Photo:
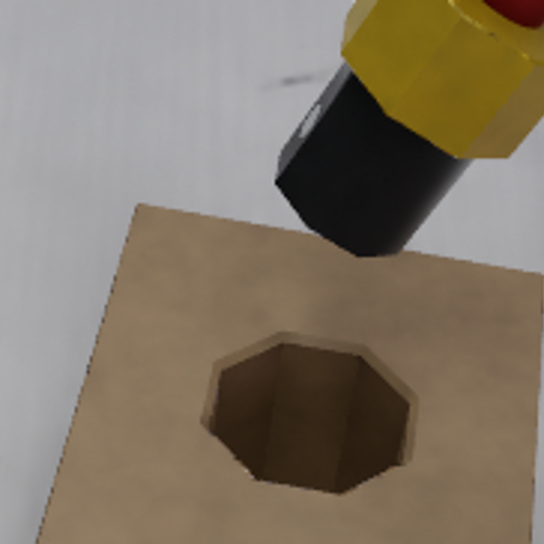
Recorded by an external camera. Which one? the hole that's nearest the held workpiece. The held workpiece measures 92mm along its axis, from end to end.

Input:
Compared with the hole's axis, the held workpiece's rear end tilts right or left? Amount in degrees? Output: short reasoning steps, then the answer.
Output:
Leading end at (337, 205)
20 mm back along its center line: (442, 67)
If it were straight, that would be at (363, 51)
The difference has a component of 80.3 px right
At about 9.73 px/mm, that's 80.3 / 9.73 = 8.3 mm
Its rear end leans asin(8.3 / 20) = 25° that way, so its leading end points left
Answer: 25° right

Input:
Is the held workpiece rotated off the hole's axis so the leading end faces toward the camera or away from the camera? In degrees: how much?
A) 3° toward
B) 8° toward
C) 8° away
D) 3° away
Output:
B

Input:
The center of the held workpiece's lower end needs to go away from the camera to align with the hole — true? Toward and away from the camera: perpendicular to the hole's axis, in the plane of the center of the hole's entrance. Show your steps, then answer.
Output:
Leading end at (337, 205), hole at (311, 410)
Gap along the axis ≈ 29.1 mm
Pushed straight in, it lands at (305, 389)
Its miss has a component of 19.6 px away from the camera
Scale that way ≈ 5.79 px/mm
Offset = 19.6 / 5.79 = 3.4 mm
Answer: no
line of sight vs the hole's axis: 44°
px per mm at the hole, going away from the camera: 5.9
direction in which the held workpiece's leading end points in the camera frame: [-0.52, 0.60, 0.61]
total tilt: 26°
